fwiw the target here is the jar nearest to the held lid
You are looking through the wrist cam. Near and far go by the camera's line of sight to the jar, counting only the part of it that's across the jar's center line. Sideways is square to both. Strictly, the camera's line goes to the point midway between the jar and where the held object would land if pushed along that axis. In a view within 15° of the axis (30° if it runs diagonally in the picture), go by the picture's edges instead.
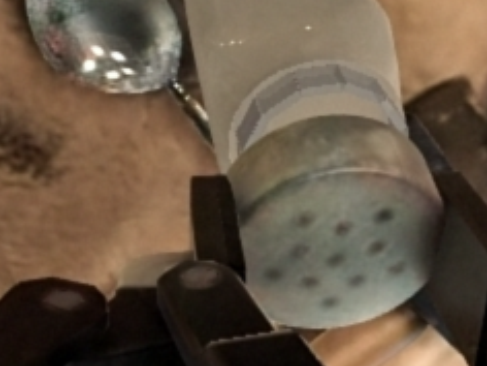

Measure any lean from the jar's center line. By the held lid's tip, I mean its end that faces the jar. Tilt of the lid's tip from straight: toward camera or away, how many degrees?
Toward, 4°

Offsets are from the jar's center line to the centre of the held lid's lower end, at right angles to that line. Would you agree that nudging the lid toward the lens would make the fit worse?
Yes

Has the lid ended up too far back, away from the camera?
No

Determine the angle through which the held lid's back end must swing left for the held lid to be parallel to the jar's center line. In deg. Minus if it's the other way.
-3

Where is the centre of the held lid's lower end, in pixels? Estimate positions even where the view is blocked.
(322, 199)

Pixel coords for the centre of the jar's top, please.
(326, 160)

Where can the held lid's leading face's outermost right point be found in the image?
(425, 164)

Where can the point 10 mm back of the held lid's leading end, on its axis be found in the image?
(331, 234)

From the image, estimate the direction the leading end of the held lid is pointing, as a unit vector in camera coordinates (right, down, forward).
[-0.05, -0.53, 0.85]

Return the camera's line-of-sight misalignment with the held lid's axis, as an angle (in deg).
41

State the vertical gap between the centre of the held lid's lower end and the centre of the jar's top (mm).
14.2

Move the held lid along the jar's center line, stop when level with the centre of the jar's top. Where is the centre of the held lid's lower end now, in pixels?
(308, 159)

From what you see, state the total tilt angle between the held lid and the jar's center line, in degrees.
5
